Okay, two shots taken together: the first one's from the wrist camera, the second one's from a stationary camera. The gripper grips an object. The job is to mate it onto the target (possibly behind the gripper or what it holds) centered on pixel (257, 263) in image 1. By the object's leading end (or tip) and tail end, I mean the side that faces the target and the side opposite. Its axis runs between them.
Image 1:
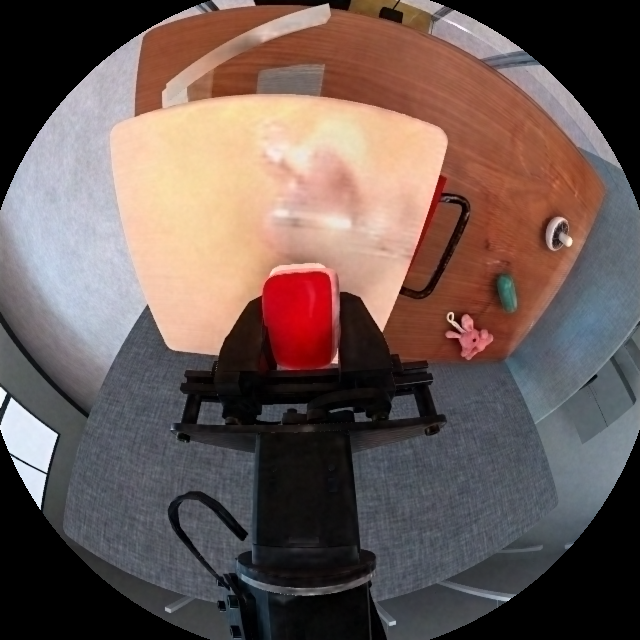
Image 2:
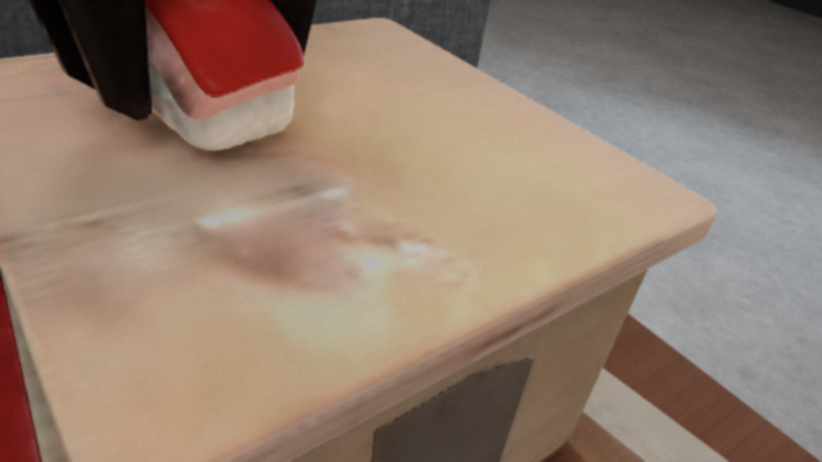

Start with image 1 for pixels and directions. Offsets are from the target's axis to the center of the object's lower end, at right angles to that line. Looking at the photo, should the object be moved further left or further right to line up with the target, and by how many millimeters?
Further left, 25.7 mm
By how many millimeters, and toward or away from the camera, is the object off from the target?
16.2 mm away from the camera.
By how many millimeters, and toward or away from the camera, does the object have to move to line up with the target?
16.2 mm toward the camera.
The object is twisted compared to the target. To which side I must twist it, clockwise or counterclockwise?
Clockwise
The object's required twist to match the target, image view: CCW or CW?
CW
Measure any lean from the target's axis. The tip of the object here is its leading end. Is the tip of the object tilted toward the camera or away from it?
away
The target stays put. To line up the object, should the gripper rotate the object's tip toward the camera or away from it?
Rotate the tip 5° toward the camera.
